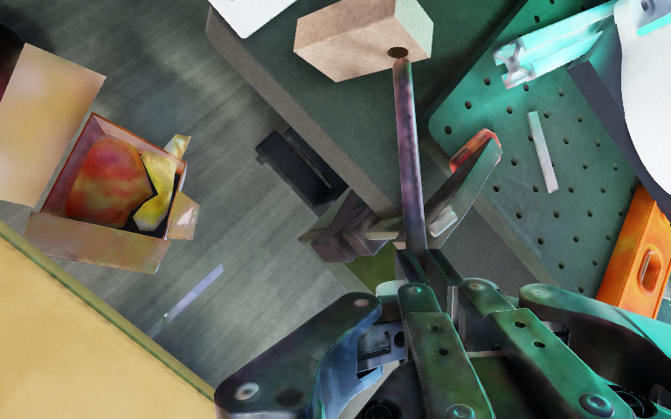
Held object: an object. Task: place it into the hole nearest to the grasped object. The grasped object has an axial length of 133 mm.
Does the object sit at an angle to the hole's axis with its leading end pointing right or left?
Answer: Left
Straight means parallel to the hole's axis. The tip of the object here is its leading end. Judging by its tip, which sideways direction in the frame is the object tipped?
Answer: Left
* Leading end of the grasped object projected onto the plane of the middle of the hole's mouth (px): [401, 57]
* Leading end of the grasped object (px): [401, 62]
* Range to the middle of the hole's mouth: 20.8 cm
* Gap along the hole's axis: 2.3 mm
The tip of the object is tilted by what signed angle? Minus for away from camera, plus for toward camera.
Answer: -4°
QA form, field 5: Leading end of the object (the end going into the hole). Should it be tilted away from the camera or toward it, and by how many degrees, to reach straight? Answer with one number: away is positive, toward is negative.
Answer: -4°
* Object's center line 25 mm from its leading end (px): [405, 107]
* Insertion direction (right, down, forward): [0.12, -0.98, 0.15]
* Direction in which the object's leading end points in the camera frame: [-0.03, -0.97, 0.23]
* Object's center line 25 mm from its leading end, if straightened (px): [396, 108]
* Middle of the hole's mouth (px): [397, 52]
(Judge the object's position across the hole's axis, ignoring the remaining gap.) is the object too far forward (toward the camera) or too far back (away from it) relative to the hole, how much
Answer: too far back, 4.4 mm
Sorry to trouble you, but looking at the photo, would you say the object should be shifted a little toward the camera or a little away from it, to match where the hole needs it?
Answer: toward
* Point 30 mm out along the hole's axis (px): [392, 109]
